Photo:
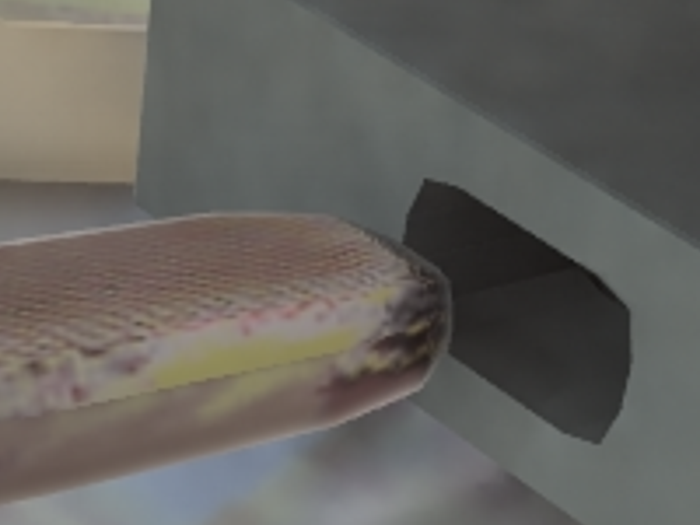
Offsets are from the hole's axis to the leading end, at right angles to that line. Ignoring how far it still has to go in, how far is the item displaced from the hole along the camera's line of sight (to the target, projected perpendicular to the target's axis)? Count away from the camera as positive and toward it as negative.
-1 mm

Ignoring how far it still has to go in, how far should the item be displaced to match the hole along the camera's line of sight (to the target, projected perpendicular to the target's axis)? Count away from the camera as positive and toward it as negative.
+1 mm

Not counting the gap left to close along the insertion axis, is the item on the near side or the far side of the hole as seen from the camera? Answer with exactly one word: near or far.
near

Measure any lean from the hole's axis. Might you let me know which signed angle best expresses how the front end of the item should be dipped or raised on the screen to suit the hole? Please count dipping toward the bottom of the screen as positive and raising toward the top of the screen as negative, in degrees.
-4°

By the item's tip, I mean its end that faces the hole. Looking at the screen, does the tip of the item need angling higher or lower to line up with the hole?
Higher

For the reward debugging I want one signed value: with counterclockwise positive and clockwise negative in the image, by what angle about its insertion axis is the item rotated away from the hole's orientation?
9°

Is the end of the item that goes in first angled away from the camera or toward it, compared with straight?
toward

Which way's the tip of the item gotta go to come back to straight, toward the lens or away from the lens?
Away

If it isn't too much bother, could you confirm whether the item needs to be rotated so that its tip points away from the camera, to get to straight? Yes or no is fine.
Yes

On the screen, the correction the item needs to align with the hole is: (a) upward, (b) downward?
(b) downward
